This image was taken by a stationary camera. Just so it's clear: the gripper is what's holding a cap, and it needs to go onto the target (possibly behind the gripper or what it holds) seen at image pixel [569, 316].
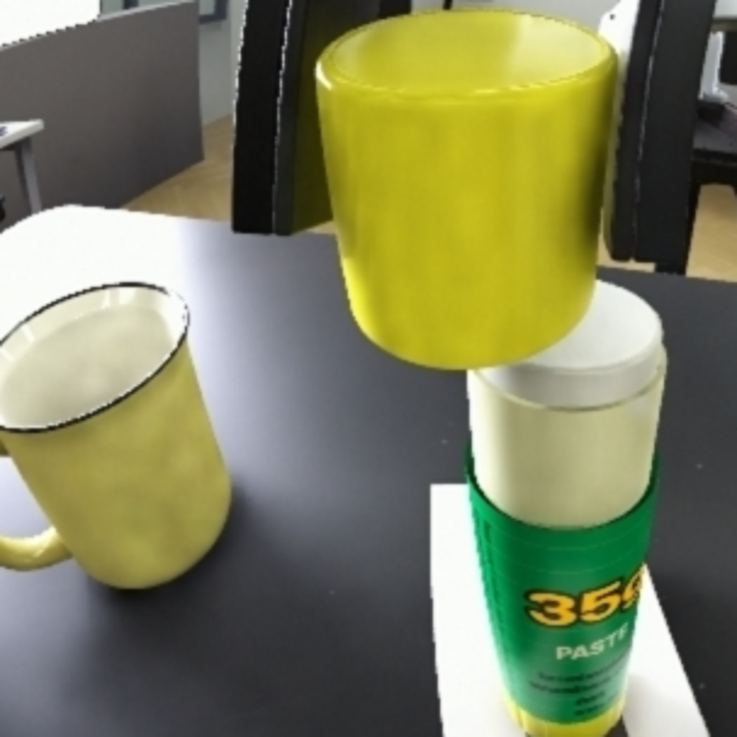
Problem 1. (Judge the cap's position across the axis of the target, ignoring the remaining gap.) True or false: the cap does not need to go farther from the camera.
False
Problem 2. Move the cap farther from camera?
Yes
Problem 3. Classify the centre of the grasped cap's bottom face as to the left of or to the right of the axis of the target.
Left
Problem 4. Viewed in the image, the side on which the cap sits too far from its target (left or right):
Left
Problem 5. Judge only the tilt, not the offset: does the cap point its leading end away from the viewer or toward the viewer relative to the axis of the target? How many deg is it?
Away, 12°
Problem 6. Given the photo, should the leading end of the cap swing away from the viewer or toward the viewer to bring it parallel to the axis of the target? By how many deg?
Toward, 12°
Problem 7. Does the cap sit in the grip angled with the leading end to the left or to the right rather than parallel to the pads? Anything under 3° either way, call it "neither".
neither
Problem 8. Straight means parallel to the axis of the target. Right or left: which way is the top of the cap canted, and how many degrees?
Left, 2 degrees
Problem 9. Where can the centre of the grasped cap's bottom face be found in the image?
[471, 278]
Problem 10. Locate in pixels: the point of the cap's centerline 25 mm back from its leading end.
[466, 79]
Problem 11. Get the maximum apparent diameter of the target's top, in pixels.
191 px
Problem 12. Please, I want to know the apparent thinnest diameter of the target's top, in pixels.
98 px
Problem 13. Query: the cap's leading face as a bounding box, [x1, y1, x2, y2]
[350, 211, 594, 370]
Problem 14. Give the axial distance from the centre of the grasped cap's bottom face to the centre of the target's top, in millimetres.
5.8 mm
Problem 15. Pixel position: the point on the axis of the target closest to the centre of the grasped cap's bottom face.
[571, 276]
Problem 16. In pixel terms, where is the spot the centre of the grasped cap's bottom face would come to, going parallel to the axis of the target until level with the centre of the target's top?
[472, 319]
